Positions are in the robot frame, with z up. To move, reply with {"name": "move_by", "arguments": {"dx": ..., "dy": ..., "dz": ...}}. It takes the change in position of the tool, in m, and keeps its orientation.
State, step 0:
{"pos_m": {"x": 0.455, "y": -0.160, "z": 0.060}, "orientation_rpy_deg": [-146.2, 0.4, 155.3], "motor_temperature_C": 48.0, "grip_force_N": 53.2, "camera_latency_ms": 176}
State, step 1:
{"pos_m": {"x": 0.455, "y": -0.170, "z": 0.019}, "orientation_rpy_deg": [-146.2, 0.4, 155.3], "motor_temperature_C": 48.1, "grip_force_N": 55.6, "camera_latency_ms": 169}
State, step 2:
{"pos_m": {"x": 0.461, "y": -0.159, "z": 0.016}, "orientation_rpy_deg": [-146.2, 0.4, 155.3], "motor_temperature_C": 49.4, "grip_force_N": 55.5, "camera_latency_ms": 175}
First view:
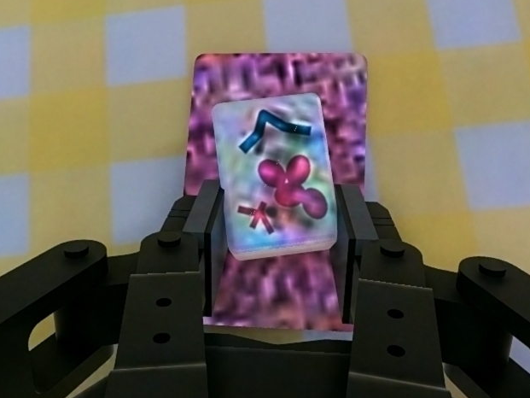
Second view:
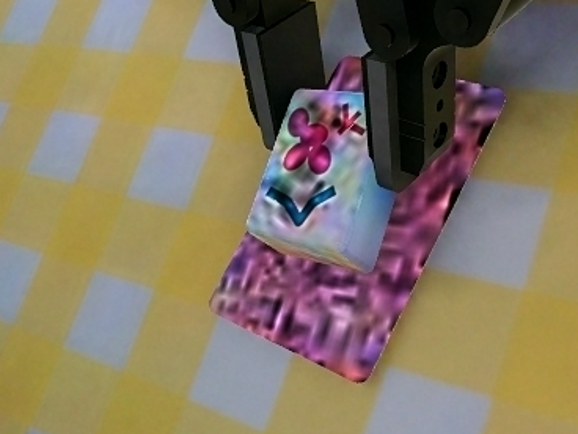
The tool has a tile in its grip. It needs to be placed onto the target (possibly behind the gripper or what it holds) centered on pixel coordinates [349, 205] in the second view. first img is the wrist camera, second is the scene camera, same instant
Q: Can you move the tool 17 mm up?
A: {"name": "move_by", "arguments": {"dx": 0.000, "dy": 0.000, "dz": 0.017}}

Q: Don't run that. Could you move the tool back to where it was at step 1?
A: {"name": "move_by", "arguments": {"dx": -0.006, "dy": -0.011, "dz": 0.003}}
